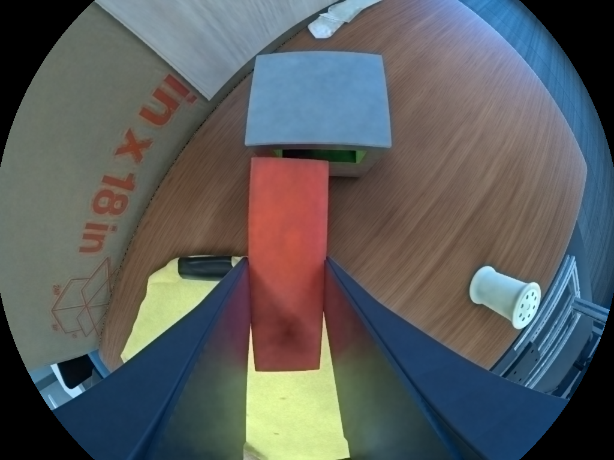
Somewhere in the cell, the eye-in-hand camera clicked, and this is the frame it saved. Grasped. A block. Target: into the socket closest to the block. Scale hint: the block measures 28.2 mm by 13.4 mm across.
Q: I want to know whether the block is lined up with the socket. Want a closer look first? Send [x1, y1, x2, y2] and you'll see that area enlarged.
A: [120, 120, 410, 410]
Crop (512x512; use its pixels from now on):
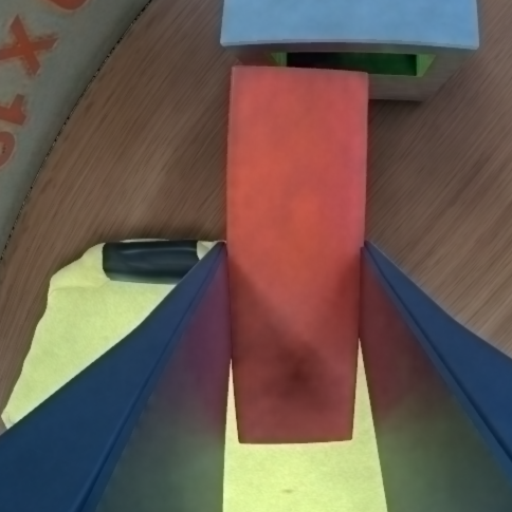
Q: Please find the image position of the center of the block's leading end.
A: (299, 75)
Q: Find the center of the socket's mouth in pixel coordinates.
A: (350, 63)
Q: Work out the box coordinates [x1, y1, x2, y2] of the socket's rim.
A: [269, 52, 429, 76]
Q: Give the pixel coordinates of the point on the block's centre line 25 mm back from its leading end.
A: (295, 188)
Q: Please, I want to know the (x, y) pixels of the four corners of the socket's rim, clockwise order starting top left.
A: (269, 52), (429, 55), (416, 76), (286, 73)
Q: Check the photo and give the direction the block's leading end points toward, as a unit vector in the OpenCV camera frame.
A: [0.03, -1.00, -0.06]
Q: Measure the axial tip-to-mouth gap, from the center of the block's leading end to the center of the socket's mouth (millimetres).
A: 4 mm
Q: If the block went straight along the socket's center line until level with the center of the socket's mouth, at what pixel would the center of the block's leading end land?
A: (299, 58)
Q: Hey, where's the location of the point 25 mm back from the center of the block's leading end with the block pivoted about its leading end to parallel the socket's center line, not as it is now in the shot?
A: (295, 188)
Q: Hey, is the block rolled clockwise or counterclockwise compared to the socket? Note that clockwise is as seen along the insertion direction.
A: clockwise
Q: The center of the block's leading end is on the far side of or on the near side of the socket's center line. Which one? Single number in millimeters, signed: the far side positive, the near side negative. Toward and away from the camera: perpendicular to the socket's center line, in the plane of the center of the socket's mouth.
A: -3
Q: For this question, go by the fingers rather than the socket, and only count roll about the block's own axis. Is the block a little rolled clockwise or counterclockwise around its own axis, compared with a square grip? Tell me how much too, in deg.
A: clockwise, 2.3°
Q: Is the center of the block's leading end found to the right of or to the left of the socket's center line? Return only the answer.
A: left
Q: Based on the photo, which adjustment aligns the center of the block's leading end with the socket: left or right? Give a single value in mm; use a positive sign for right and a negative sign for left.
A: 11
